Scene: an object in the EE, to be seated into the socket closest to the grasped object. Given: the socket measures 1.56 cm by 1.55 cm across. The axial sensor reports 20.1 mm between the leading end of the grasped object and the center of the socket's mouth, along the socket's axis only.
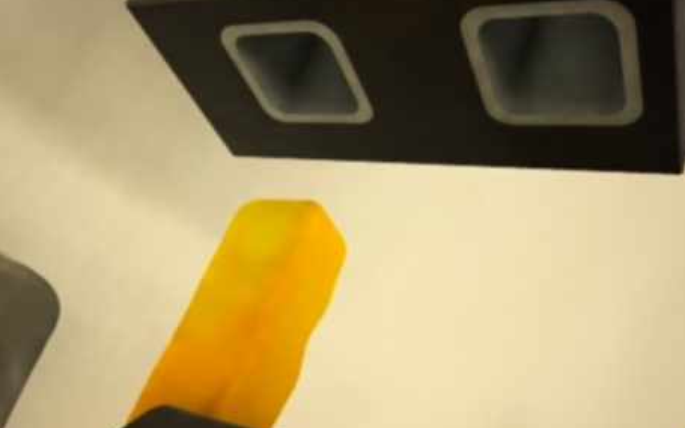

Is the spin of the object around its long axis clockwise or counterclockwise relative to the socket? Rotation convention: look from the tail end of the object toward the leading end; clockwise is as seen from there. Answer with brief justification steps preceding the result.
Across its leading end, its midline runs from [269, 214] to [338, 218]
Matched to the socket, that would run from [267, 213] to [339, 220]
So it's rolled about 3° counterclockwise
Final answer: Counterclockwise
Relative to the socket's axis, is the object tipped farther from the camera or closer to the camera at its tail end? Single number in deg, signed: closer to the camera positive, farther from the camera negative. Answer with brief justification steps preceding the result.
If it were straight, the object would be seen about 62° from end-on
It's seen about 62° from end-on
Its tail end leans 62 - 62 = 0°
Final answer: 0
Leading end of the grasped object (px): [302, 216]
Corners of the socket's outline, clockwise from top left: [228, 36], [322, 30], [364, 114], [275, 114]
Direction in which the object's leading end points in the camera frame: [0.38, -0.83, 0.41]
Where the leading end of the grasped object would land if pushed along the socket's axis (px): [355, 102]
